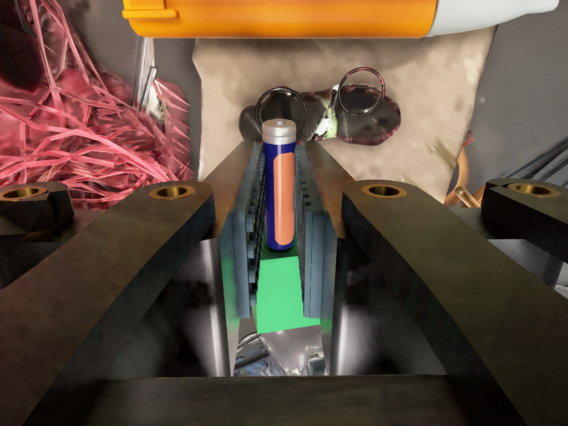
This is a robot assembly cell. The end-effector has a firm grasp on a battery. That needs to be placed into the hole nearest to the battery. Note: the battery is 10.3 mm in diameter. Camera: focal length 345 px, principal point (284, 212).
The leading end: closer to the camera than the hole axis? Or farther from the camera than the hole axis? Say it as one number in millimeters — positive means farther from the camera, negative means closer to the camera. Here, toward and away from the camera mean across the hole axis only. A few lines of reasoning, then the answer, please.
Leading end at (280, 242), hole at (279, 245)
Gap along the axis ≈ 2.4 mm
Pushed straight in, it lands at (280, 248)
Its miss has a component of 3.0 px closer to the camera
Scale that way ≈ 1.26 px/mm
Offset = 3.0 / 1.26 = 2.4 mm
=> -2.4

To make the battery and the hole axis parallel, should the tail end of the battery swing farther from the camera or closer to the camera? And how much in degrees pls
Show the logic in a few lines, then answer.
If it were straight, the battery would be seen about 63° from end-on
It's seen about 55° from end-on
Its tail end leans 63 - 55 = 8° closer to the camera, so its leading end points farther from the camera
=> 8 deg farther

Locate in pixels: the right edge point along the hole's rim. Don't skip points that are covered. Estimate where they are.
(294, 245)

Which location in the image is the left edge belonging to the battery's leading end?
(266, 242)

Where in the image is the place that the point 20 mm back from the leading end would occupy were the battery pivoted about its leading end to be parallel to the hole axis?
(279, 190)
